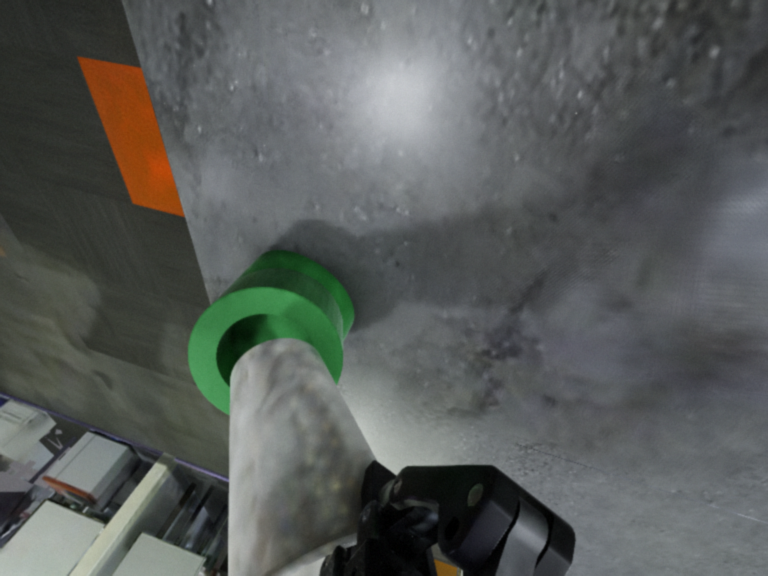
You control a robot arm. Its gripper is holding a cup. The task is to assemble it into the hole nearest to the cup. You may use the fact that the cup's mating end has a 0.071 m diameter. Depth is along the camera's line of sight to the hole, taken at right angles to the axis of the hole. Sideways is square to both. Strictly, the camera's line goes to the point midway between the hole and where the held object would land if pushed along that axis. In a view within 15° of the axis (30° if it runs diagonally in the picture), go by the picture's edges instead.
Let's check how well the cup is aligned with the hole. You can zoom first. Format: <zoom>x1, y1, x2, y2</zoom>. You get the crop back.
<zoom>50, 166, 460, 576</zoom>
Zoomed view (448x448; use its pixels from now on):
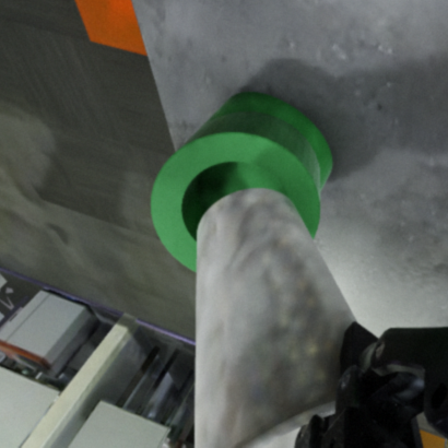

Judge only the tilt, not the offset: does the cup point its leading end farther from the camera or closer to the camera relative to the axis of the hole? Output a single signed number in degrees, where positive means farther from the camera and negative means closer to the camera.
-8

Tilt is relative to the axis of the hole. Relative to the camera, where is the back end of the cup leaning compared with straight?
Away from the camera

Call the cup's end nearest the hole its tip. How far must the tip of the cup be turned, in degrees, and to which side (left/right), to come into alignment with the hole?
22 degrees, right

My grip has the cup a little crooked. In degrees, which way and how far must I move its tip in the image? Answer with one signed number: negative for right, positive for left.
-22°
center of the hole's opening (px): (237, 211)
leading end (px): (248, 225)
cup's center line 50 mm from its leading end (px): (263, 283)
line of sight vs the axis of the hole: 29 deg
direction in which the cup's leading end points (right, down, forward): [-0.39, -0.51, 0.77]
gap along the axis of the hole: 18 mm
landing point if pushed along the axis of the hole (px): (253, 212)
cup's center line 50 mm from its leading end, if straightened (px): (233, 269)
